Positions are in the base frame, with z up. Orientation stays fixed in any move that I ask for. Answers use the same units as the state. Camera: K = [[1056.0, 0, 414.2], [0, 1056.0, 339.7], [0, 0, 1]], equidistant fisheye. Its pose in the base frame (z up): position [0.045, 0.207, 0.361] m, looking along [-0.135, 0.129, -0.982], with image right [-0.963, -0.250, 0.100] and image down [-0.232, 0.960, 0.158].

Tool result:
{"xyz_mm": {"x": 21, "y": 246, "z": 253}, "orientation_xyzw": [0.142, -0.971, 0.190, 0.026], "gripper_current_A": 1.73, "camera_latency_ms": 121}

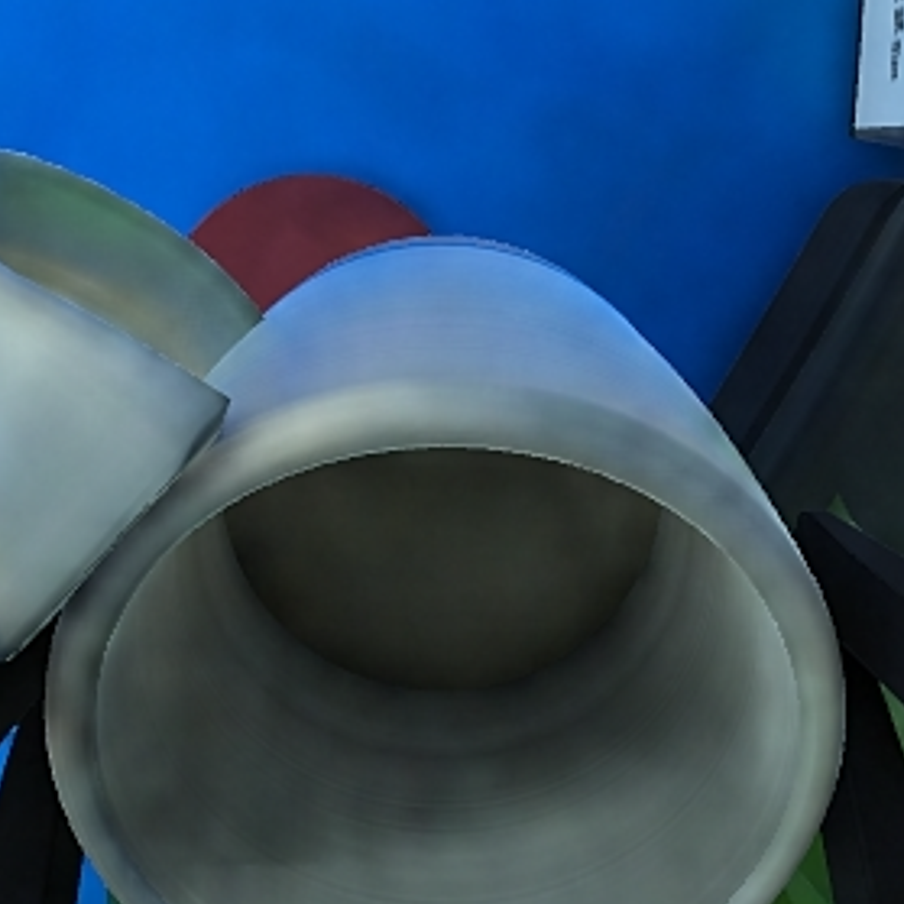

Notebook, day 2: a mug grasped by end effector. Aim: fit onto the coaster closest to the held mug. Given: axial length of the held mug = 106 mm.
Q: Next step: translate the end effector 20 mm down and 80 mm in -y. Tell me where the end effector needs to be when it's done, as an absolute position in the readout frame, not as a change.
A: {"x": 21, "y": 166, "z": 233}

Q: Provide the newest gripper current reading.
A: 1.73 A
